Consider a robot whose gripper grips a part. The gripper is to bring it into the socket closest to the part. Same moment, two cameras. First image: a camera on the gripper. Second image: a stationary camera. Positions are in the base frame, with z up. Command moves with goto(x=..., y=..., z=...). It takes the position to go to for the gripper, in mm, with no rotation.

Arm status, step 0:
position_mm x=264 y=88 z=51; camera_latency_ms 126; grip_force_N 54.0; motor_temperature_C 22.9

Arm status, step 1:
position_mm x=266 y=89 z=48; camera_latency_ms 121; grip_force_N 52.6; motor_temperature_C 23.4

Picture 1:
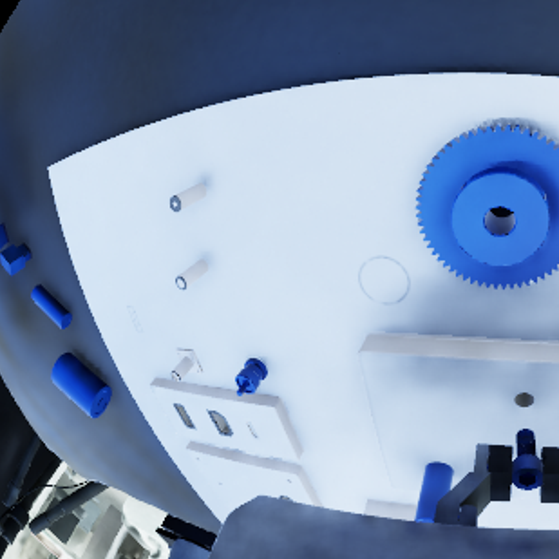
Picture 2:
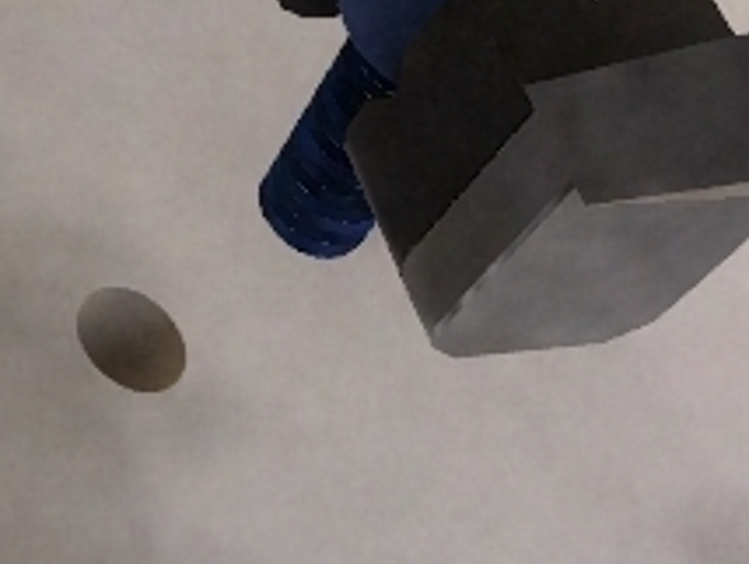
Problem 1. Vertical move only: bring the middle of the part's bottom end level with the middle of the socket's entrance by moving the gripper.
goto(x=266, y=89, z=33)
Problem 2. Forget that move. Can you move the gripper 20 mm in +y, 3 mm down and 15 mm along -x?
goto(x=251, y=109, z=45)
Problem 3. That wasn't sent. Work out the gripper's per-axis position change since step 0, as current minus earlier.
x=2 y=1 z=-3
